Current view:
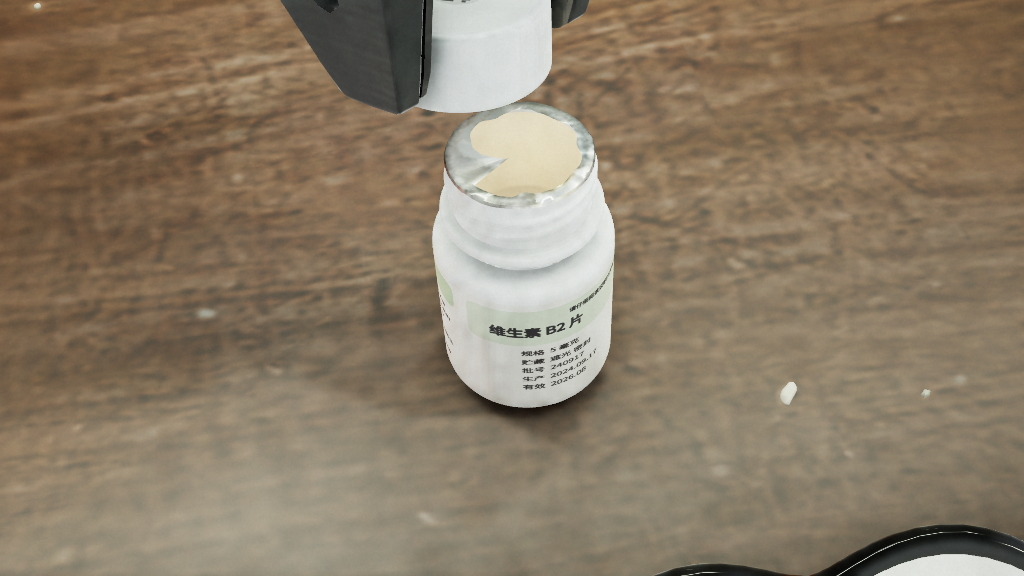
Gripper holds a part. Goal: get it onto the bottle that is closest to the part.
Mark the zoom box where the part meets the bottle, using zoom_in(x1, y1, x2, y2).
zoom_in(220, 0, 590, 370)
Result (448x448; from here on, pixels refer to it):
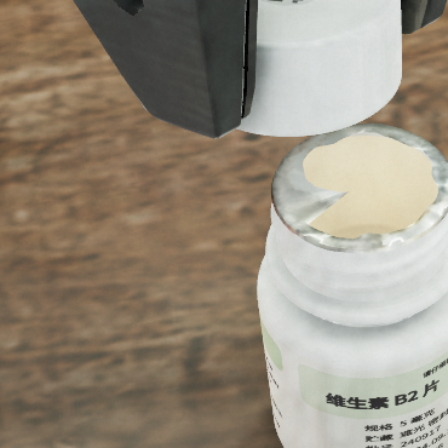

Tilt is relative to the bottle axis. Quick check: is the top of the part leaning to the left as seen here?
No.

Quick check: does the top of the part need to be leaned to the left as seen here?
Yes.

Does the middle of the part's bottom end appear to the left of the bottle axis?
Yes

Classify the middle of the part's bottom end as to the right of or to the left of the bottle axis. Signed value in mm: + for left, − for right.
7

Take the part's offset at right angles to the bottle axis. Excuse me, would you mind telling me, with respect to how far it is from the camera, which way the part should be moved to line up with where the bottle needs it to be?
Nearer the camera

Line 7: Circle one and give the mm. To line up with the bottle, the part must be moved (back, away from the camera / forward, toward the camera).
Forward, toward the camera, 7 mm

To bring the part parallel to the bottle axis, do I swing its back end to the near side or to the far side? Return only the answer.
Near side

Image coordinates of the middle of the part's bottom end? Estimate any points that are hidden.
(293, 75)

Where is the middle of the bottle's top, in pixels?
(362, 183)

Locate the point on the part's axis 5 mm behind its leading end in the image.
(292, 38)

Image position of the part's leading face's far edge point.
(291, 18)

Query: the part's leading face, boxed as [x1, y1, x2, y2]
[185, 19, 401, 137]

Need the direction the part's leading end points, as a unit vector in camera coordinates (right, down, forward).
[0.01, 0.72, 0.69]

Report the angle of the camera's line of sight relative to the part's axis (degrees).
57

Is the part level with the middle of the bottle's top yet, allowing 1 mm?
No

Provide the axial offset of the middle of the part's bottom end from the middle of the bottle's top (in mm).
12

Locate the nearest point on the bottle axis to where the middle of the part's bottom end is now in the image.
(359, 108)

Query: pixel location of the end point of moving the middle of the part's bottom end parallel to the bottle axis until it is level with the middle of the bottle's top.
(300, 150)

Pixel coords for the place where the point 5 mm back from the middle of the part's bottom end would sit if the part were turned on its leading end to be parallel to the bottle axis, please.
(290, 41)
